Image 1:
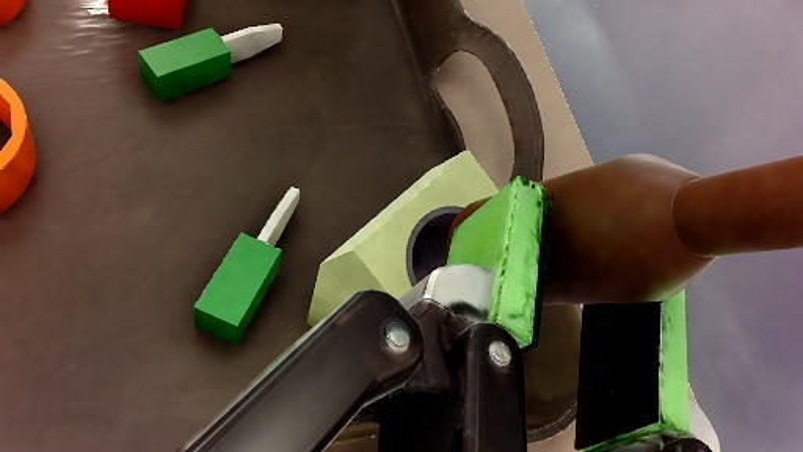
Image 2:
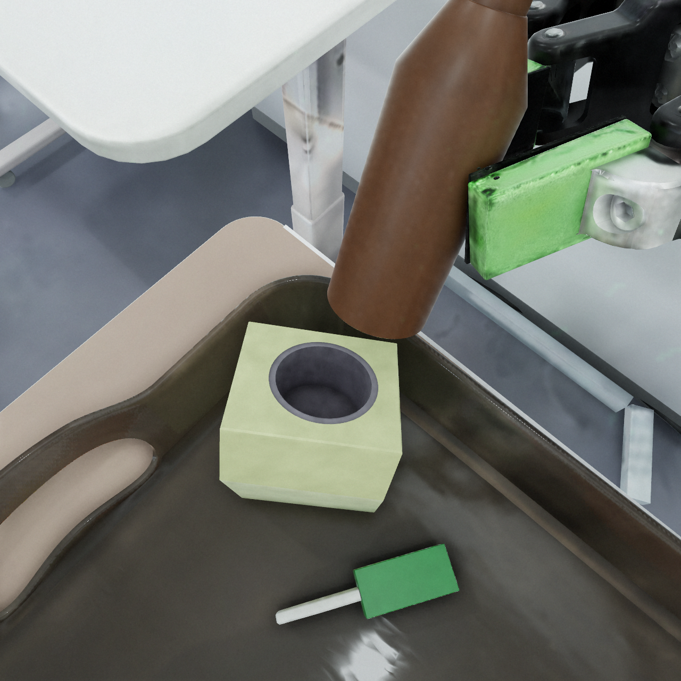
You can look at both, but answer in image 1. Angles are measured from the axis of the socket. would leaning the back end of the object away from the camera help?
yes
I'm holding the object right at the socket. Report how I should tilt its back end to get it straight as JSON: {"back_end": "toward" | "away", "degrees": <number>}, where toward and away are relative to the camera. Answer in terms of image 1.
{"back_end": "away", "degrees": 4}
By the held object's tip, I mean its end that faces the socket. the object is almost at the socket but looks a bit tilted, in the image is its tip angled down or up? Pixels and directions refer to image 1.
its tip is angled up.
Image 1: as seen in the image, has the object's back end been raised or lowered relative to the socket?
it's been lowered.
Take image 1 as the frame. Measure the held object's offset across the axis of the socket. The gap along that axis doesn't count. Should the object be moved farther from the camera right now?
Yes
